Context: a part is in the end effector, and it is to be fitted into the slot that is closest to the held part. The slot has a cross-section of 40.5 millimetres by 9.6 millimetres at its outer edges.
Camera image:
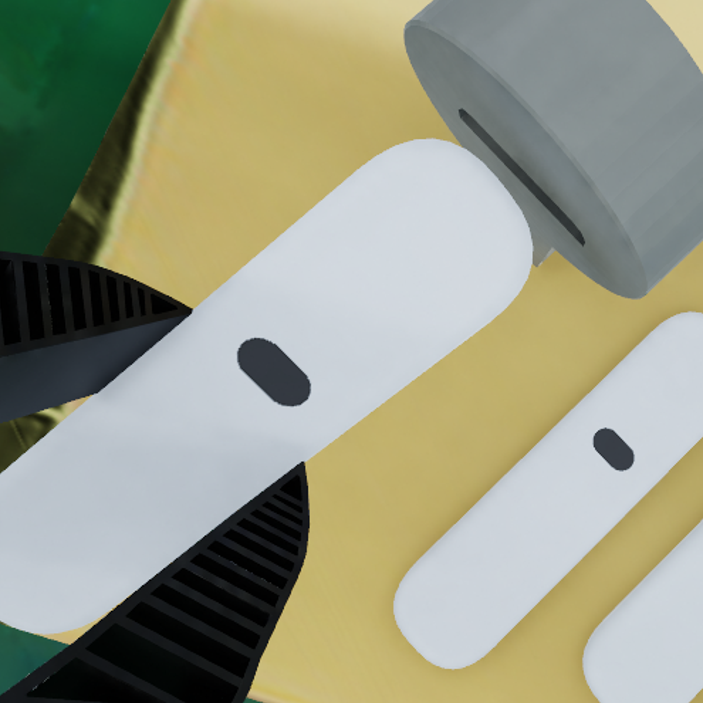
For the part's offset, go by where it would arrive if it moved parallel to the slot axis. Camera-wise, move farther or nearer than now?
Farther
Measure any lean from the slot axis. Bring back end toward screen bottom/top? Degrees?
Toward screen bottom, 3.4°
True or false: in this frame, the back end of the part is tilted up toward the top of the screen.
True
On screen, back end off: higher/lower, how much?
Higher, 3.4°
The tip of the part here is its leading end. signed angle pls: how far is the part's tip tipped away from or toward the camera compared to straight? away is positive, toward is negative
-15.6°
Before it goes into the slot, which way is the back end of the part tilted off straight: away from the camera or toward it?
The back end is tilted 15.6° away from the camera.
